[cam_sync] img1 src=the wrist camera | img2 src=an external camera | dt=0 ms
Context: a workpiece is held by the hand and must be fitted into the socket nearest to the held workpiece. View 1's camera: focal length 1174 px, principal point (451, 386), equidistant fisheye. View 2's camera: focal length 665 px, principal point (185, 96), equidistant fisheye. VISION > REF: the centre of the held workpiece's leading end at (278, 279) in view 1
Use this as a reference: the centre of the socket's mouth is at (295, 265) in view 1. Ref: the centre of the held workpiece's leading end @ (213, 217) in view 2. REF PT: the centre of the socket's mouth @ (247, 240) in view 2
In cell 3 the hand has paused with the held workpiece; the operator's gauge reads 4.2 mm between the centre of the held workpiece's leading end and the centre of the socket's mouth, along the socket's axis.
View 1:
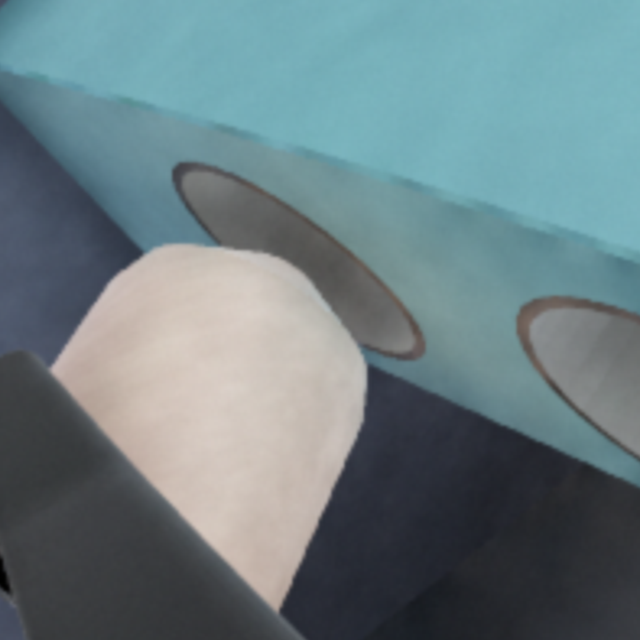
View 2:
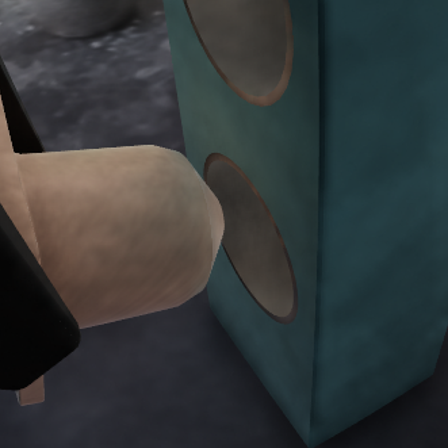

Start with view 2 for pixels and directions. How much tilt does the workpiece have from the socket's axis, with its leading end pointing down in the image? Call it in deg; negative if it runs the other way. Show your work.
Leading end at (213, 217)
30 mm back along its center line: (59, 241)
If it were straight, that would be at (67, 278)
The difference has a component of 36.4 px up in the image
At about 5.54 px/mm, that's 36.4 / 5.54 = 6.6 mm
Its back end leans asin(6.6 / 30) = 13° that way, so its leading end points down in the image
Final answer: 13
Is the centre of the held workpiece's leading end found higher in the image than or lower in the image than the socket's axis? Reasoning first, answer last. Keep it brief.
Leading end at (213, 217), socket at (247, 240)
Gap along the axis ≈ 4.2 mm
Pushed straight in, it lands at (233, 208)
Its miss has a component of 34.2 px up in the image
Scale that way ≈ 5.16 px/mm
Offset = 34.2 / 5.16 = 6.6 mm
Final answer: Higher
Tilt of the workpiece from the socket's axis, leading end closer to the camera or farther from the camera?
Farther
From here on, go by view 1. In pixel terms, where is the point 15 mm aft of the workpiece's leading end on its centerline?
(214, 391)
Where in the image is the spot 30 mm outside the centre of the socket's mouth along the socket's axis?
(140, 475)
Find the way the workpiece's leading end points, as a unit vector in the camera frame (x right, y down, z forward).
[0.38, -0.81, 0.44]
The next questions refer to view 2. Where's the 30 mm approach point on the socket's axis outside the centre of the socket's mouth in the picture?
(103, 303)
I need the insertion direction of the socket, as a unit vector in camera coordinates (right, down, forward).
[0.89, -0.33, 0.30]
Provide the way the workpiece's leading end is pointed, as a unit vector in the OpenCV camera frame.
[0.93, -0.09, 0.37]
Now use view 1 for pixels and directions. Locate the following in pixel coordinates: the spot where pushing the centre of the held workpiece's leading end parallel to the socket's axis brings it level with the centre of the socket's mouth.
(300, 250)
